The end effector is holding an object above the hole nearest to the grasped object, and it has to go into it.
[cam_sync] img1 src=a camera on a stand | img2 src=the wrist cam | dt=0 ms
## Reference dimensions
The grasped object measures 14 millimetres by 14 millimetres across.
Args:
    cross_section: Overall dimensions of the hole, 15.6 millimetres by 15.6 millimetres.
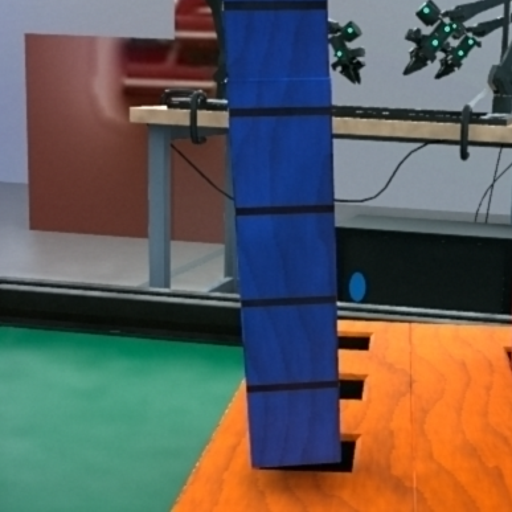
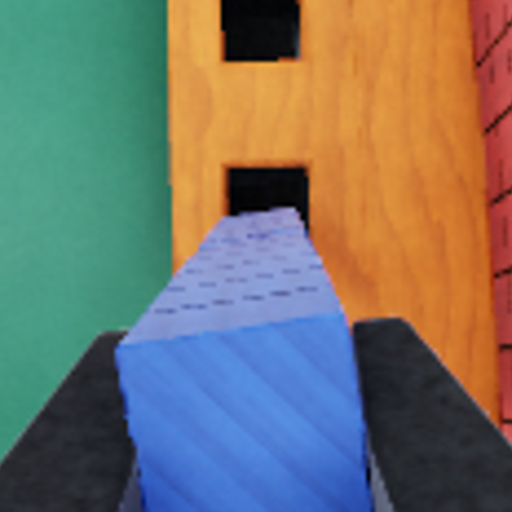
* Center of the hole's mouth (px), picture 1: (309, 450)
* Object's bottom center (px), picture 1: (296, 441)
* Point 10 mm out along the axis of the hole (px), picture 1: (311, 395)
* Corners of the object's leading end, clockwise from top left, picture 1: (254, 422), (336, 417), (341, 462), (251, 469)
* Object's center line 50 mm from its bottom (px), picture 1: (282, 142)
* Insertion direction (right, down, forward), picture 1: [-0.05, 0.98, 0.17]
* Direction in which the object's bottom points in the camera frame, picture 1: [-0.01, 0.94, 0.34]
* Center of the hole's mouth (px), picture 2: (268, 206)
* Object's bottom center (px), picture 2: (263, 250)
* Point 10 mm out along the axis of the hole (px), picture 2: (270, 198)
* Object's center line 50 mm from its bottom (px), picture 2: (261, 280)
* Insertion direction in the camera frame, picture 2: [0.00, 0.28, 0.96]
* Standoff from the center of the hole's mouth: 5 mm
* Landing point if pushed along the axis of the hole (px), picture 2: (262, 253)
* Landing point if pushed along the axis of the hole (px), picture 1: (295, 471)

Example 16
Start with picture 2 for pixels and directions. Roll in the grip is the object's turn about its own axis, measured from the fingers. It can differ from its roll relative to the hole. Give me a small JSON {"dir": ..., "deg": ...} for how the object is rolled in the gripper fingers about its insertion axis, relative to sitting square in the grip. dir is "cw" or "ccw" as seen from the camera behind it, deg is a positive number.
{"dir": "ccw", "deg": 6}

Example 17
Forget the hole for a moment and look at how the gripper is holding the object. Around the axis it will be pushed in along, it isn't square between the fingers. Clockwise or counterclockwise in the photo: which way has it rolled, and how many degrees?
counterclockwise, 6 degrees

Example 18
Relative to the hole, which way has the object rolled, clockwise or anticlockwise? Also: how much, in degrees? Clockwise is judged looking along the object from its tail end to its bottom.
Anticlockwise, 7°

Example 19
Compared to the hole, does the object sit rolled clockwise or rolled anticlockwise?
Anticlockwise

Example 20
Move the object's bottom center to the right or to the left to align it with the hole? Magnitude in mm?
Right, 1 mm

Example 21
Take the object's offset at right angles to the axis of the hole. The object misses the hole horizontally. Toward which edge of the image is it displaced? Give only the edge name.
left

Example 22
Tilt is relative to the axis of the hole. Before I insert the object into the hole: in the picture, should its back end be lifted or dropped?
Lifted

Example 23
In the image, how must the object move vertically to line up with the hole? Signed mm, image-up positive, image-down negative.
+9 mm

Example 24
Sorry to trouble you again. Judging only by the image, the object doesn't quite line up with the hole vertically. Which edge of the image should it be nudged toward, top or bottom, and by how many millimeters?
Top, 9 mm

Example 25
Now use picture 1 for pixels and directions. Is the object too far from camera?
No

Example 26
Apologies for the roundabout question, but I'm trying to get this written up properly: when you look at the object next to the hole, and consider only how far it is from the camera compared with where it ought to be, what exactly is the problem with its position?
It's too close to the camera

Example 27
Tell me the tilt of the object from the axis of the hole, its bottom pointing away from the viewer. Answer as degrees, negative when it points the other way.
10
